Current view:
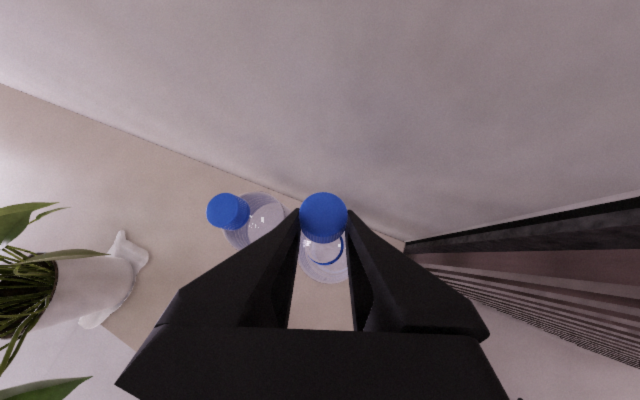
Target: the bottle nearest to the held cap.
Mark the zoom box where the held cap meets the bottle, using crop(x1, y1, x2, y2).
crop(270, 170, 390, 290)
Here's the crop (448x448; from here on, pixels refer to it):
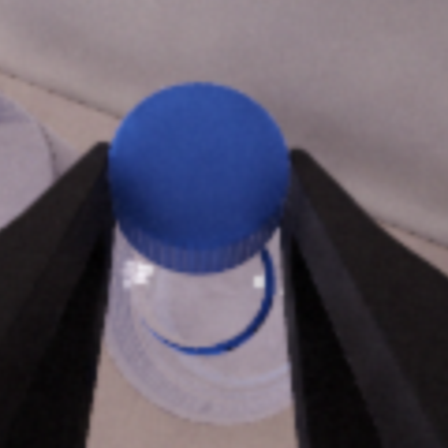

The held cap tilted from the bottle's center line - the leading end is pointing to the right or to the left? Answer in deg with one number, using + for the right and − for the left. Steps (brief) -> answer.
Leading end at x=197, y=189
10 mm back along its center line: x=198, y=165
If it were straight, that would be at x=190, y=178
The difference has a component of 7.8 px to the right
At about 6.33 px/mm, that's 7.8 / 6.33 = 1.2 mm
Its rear end leans asin(1.2 / 10) = 7° that way, so its leading end points to the left
Answer: -7

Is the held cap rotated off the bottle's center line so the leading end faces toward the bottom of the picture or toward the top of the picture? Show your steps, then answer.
Leading end at x=197, y=189
10 mm back along its center line: x=198, y=165
If it were straight, that would be at x=190, y=178
The difference has a component of 12.8 px toward the top of the picture
At about 6.27 px/mm, that's 12.8 / 6.27 = 2.0 mm
Its rear end leans asin(2.0 / 10) = 12° that way, so its leading end points toward the bottom of the picture
Answer: Down

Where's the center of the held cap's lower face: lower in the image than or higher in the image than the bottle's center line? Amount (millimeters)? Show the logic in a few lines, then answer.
Leading end at x=197, y=189, bottle at x=196, y=276
Gap along the axis ≈ 18.6 mm
Pushed straight on, it lands at x=208, y=205
Its miss has a component of 70.9 px toward the top of the picture
Scale that way ≈ 5.24 px/mm
Offset = 70.9 / 5.24 = 13.5 mm
Answer: 13.5 mm higher
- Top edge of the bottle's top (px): x=195, y=209
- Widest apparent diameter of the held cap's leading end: 174 px
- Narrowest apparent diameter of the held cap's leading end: 162 px
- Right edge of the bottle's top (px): x=264, y=276
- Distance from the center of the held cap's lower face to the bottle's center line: 13.8 mm
